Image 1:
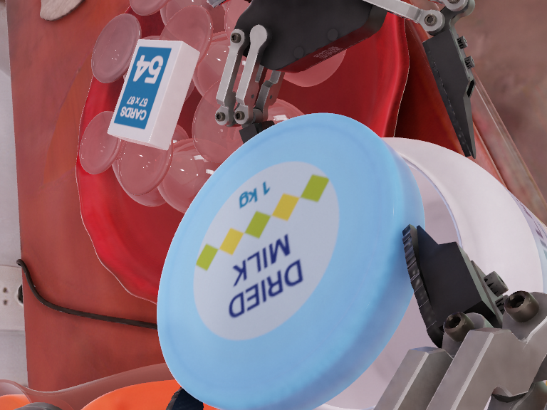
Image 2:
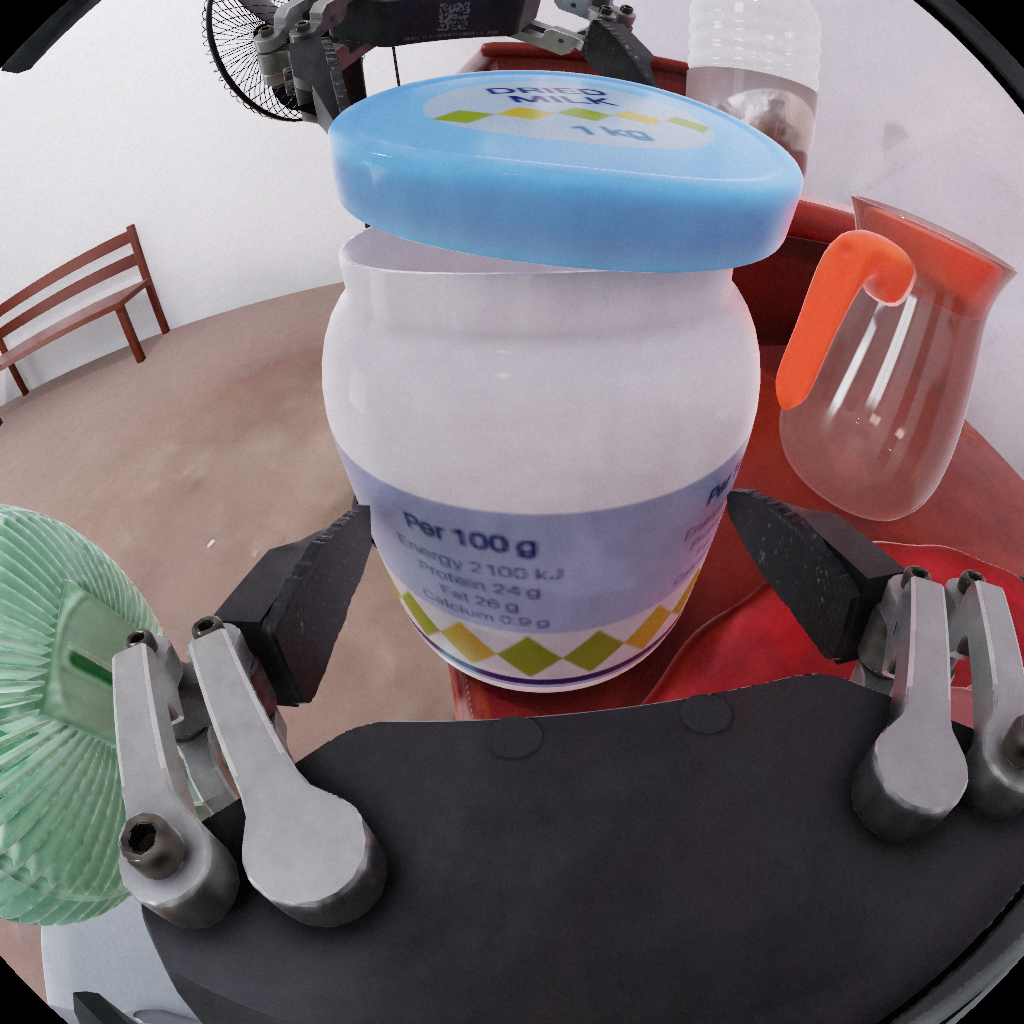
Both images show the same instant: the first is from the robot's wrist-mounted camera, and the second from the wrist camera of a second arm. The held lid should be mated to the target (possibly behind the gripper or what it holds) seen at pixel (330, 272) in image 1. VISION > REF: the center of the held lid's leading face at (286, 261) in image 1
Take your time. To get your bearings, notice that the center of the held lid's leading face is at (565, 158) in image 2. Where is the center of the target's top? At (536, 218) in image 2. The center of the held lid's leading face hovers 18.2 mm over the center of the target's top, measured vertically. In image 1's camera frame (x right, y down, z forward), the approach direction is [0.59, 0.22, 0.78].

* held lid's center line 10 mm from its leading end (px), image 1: (270, 251)
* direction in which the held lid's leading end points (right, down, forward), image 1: [0.65, 0.45, 0.61]
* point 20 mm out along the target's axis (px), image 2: (533, 151)
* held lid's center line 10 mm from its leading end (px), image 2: (568, 124)
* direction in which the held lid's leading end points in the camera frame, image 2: [-0.02, 0.46, 0.89]
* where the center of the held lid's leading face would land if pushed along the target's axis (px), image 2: (566, 220)
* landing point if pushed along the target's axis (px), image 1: (311, 268)

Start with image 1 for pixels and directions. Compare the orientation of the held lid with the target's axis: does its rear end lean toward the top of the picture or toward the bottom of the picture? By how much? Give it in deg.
13 deg up

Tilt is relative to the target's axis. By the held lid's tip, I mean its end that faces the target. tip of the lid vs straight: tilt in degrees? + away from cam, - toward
-11°

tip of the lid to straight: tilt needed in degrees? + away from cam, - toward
+11°

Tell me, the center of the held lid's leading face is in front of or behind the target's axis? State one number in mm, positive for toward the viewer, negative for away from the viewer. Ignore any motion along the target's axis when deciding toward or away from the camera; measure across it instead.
-9.0

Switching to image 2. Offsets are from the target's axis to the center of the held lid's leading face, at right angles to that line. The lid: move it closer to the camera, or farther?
Farther

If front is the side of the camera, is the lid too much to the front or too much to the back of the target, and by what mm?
Too much to the front, 3.0 mm.
